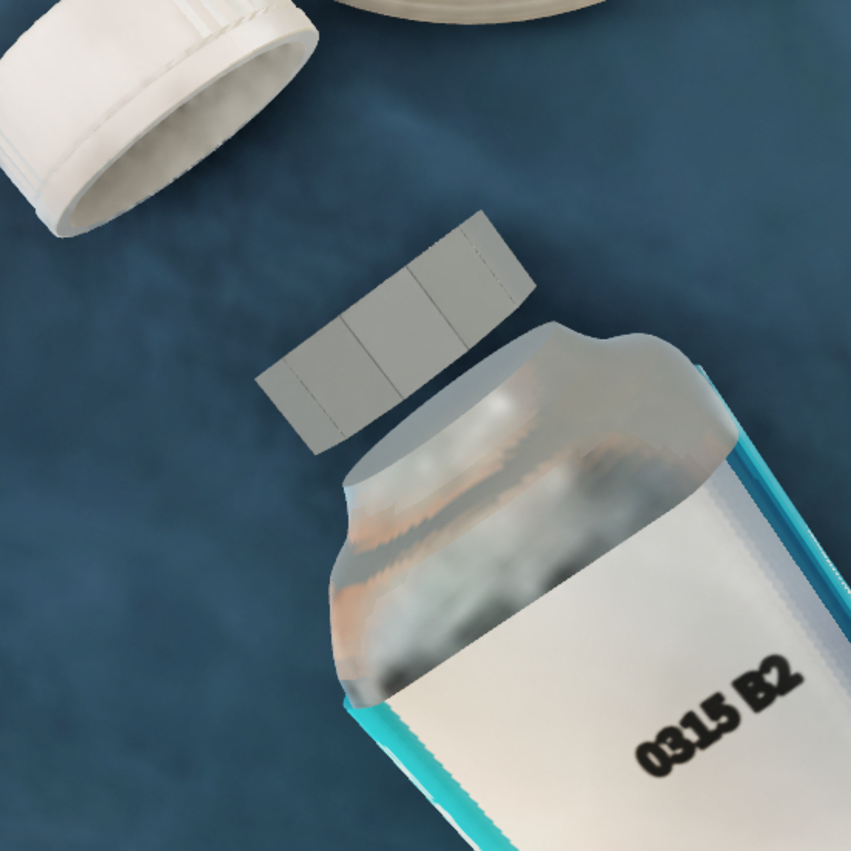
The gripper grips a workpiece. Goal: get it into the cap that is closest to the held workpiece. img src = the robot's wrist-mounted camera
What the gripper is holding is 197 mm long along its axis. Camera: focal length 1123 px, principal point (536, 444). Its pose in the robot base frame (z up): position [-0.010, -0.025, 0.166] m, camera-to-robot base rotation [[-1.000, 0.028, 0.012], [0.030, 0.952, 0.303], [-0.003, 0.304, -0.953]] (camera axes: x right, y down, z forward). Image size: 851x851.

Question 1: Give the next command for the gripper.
Shift the workpiece 4.4 mm left and 6.5 mm to the far side. Then push it straight in.

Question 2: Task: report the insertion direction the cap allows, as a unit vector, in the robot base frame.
[0.59, -0.81, -0.02]

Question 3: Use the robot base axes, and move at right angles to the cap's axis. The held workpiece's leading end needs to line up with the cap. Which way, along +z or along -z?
-z

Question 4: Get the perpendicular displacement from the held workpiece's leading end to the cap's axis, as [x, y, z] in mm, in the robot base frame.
[4.6, 3.5, -5.3]

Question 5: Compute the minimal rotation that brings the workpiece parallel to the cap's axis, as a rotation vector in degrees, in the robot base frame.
[-1, -1, 1]

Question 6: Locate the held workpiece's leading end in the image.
(366, 293)

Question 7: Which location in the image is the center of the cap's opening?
(190, 135)

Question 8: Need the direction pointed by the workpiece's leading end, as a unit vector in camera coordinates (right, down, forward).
[-0.59, -0.78, -0.20]

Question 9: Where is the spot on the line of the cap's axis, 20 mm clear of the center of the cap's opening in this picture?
(300, 268)

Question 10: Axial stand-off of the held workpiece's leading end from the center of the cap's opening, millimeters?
27.2 mm

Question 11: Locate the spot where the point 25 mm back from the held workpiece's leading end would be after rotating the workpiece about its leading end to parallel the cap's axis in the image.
(496, 452)

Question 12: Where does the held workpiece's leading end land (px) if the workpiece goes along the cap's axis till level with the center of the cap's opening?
(213, 104)
